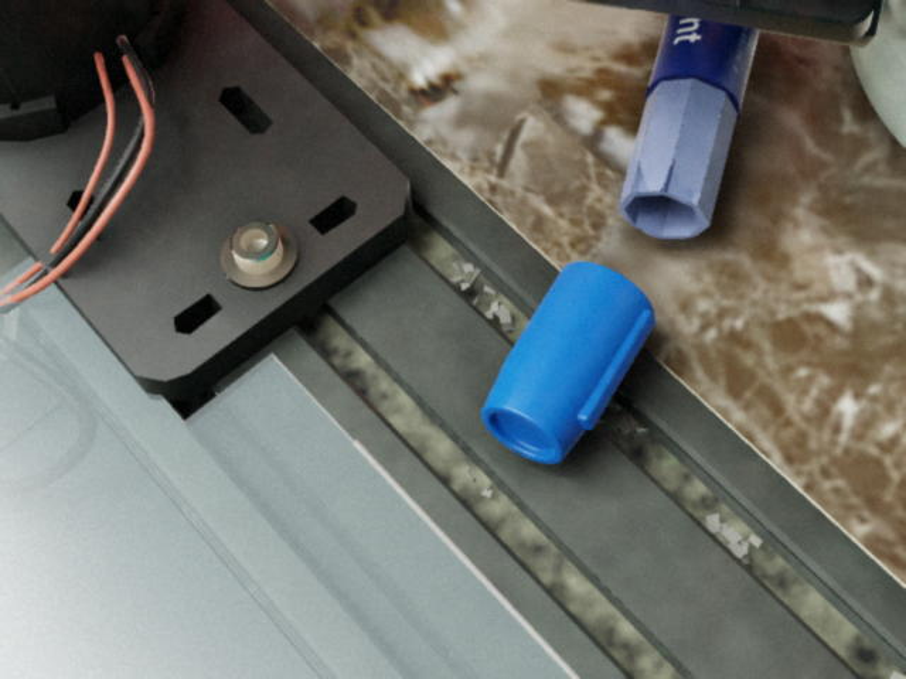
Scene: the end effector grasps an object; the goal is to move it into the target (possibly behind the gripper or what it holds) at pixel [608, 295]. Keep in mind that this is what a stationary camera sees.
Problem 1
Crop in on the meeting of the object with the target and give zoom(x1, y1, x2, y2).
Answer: zoom(506, 10, 906, 410)
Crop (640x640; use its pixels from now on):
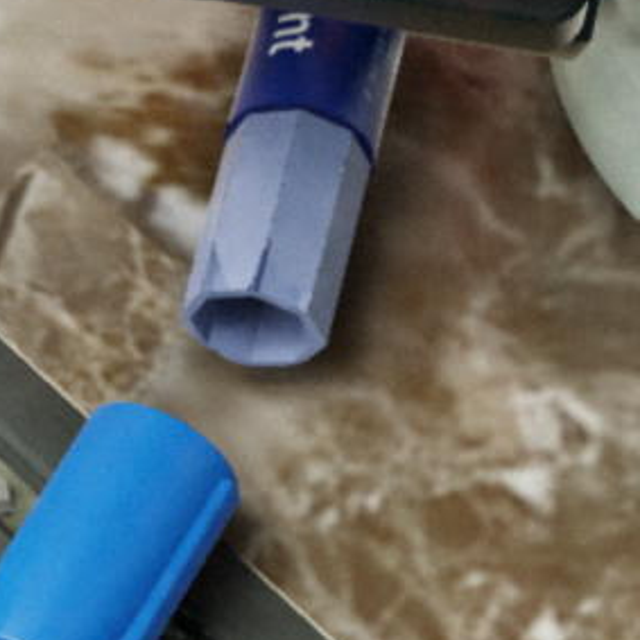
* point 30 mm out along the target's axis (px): x=273, y=280
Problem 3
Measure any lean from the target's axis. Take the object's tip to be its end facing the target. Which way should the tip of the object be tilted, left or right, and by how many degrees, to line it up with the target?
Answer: Left, 14 degrees
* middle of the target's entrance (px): x=164, y=457
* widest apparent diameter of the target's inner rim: 157 px
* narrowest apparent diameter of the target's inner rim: 74 px
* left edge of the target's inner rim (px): x=96, y=416
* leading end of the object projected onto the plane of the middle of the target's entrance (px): x=178, y=450
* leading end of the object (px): x=252, y=330
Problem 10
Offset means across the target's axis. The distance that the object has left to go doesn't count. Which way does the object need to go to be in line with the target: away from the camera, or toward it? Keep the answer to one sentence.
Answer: It needs to go away from the camera.
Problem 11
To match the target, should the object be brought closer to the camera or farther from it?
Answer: Farther
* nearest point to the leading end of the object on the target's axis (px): x=238, y=337
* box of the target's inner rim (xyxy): [95, 405, 234, 507]
